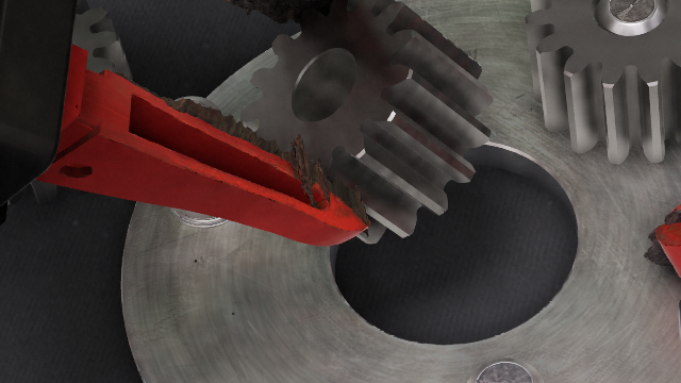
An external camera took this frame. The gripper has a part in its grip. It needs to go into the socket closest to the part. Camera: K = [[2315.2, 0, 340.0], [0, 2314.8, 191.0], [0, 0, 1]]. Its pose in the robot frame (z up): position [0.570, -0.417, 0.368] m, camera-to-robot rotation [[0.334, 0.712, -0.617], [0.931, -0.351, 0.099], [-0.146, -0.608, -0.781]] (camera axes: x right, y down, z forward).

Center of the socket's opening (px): (452, 239)
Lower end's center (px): (406, 145)
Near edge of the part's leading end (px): (421, 231)
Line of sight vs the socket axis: 37°
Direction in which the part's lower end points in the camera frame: [0.63, 0.43, 0.65]
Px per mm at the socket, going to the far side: 3.9
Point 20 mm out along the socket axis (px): (441, 178)
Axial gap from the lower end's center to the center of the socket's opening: 29.4 mm
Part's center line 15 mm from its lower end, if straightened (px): (396, 96)
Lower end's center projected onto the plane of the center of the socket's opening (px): (424, 235)
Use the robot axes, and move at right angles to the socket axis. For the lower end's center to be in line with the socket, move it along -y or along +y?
+y
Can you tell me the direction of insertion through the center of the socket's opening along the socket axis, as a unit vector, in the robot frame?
[0.00, 0.00, -1.00]
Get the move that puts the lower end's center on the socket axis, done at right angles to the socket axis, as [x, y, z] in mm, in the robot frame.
[3.3, 5.0, 0.0]
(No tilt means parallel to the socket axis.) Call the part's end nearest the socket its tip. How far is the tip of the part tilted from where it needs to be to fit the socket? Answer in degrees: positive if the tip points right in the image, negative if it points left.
+31°
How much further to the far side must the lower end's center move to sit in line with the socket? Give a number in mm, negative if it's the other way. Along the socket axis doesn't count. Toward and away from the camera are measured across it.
-2.2
